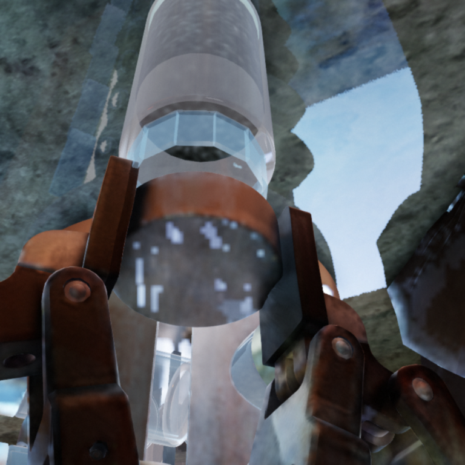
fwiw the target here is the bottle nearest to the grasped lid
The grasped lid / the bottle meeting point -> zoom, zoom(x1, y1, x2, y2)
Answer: zoom(100, 90, 350, 340)
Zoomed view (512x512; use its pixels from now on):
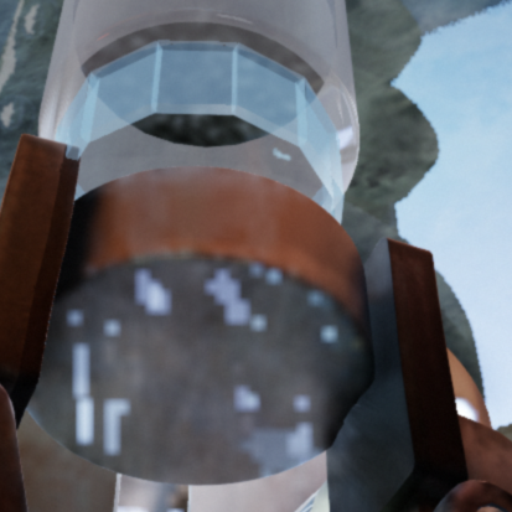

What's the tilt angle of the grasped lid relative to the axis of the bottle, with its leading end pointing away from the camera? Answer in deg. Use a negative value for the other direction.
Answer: 0.9

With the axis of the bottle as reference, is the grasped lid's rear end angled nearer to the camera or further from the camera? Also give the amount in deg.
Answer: nearer, 0.9°

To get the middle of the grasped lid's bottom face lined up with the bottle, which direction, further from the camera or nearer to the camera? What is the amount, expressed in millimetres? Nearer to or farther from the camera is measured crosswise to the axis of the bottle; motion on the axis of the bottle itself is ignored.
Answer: nearer, 9.8 mm

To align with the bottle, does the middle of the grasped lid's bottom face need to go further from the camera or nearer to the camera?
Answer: nearer

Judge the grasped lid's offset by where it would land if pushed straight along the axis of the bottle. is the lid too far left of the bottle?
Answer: no

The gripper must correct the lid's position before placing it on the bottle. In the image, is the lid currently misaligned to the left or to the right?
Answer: To the right
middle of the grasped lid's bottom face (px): (198, 292)
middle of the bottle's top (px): (196, 222)
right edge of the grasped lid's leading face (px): (363, 300)
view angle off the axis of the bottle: 43.0°
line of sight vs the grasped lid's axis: 45.8°
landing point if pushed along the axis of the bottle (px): (199, 277)
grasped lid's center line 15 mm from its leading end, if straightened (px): (194, 384)
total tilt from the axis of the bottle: 0.9°
